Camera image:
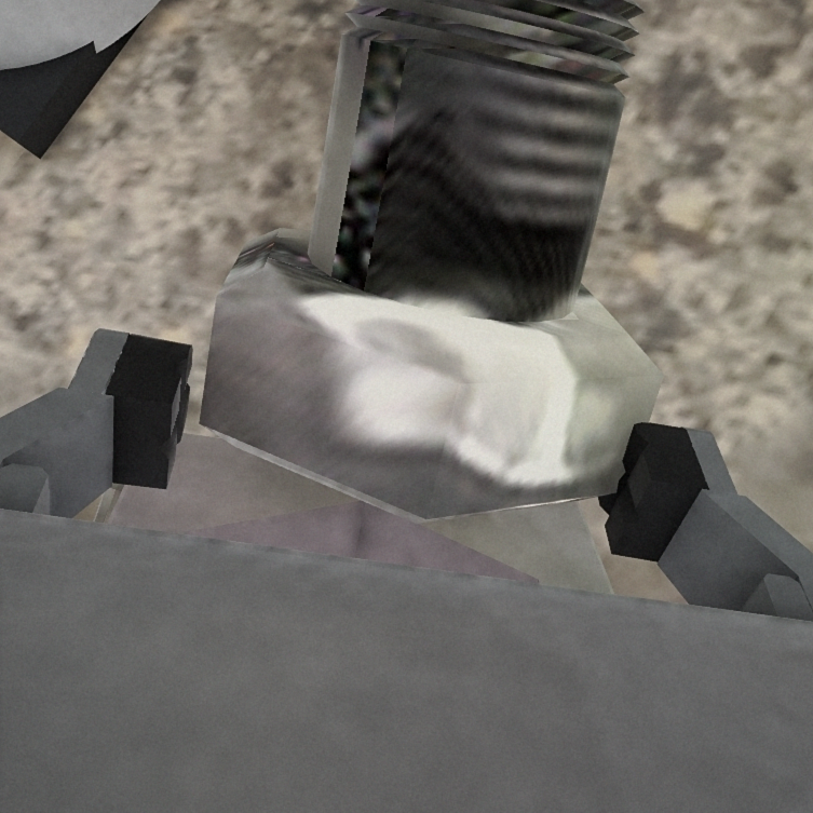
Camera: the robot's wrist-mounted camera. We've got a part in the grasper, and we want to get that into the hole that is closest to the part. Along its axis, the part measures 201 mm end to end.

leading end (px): [406, 435]
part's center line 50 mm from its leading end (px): [462, 172]
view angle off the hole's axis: 51°
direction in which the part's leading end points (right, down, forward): [-0.19, 0.91, 0.36]
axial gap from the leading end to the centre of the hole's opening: 30 mm
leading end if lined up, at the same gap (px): [394, 483]
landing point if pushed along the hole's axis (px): [379, 564]
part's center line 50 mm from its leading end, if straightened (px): [462, 175]
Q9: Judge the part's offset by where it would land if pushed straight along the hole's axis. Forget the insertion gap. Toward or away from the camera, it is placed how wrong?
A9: Too far away from the camera
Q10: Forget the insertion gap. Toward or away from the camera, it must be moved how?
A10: Toward the camera
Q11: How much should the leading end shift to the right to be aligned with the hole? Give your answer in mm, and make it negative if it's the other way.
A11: 0
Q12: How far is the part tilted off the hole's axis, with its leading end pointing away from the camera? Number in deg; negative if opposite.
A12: -4
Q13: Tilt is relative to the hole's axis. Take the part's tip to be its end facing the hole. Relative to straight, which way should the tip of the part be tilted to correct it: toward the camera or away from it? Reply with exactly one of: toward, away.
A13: away
